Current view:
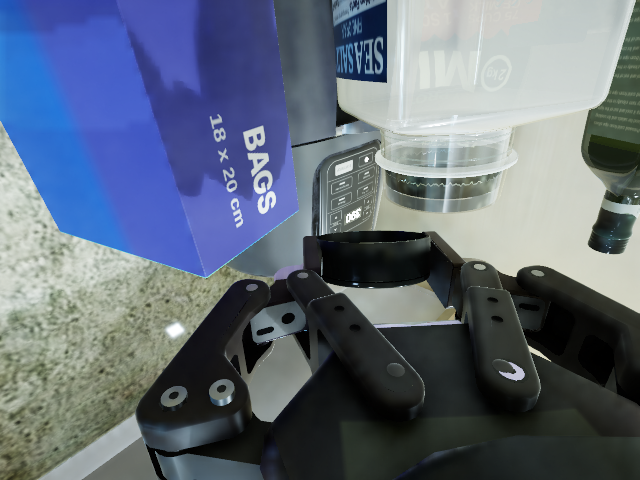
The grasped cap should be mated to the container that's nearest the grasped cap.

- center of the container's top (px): (439,191)
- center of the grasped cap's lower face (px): (371,235)
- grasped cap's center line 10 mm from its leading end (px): (371,256)
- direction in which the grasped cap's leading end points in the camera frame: [-0.03, -0.99, -0.12]
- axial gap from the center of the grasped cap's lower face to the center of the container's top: 2.2 cm
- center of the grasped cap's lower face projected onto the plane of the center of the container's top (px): (370,194)
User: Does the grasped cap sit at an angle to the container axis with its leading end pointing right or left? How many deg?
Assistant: 2° left
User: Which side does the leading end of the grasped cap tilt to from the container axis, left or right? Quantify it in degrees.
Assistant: 2° left
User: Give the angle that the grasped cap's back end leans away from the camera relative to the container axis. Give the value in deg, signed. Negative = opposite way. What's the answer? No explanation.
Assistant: -22
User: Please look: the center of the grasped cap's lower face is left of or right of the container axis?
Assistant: left
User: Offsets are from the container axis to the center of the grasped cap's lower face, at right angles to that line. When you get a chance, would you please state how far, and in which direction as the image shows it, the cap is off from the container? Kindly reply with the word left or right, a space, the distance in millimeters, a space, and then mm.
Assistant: left 30 mm
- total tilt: 22°
